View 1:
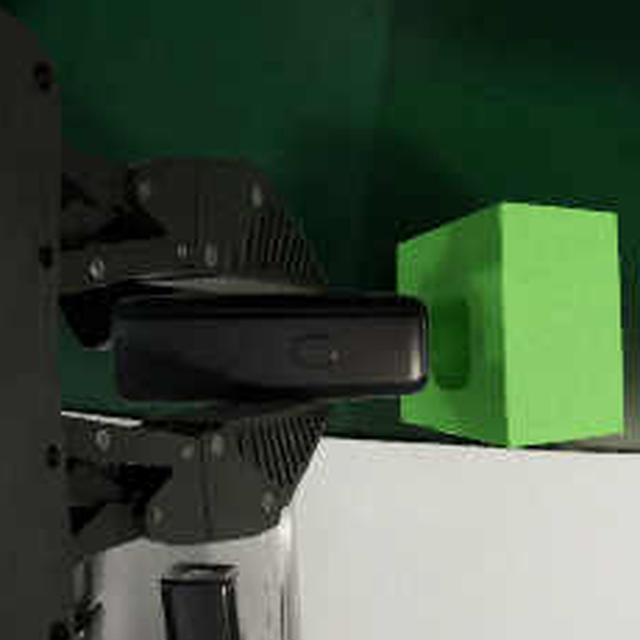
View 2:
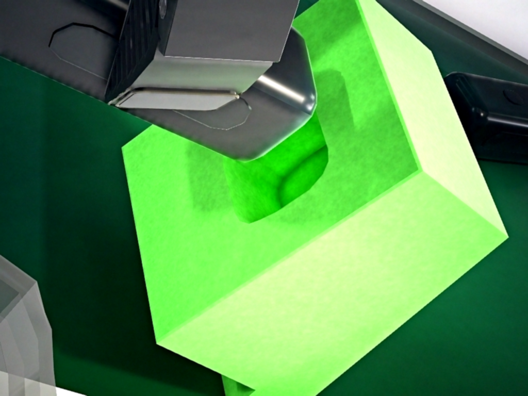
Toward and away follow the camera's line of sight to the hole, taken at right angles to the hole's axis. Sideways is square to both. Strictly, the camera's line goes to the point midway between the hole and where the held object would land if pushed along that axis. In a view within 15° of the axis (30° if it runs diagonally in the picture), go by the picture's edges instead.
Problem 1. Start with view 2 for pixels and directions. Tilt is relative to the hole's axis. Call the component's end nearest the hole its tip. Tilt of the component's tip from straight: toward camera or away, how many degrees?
Toward, 4°

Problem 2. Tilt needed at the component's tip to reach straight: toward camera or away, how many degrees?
Away, 4°

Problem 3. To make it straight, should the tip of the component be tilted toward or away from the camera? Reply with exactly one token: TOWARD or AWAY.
AWAY

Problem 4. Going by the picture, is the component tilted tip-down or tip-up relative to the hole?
tip-up

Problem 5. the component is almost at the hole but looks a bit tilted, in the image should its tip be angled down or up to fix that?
its tip should be angled down.

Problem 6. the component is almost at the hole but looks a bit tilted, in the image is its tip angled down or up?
its tip is angled up.

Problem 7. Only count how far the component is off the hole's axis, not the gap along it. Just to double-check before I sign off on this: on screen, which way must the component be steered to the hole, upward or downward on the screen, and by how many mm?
Downward, 13 mm

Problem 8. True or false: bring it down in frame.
True

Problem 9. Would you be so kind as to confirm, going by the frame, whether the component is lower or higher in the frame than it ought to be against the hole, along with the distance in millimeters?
Higher, 13 mm

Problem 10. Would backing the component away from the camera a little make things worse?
No
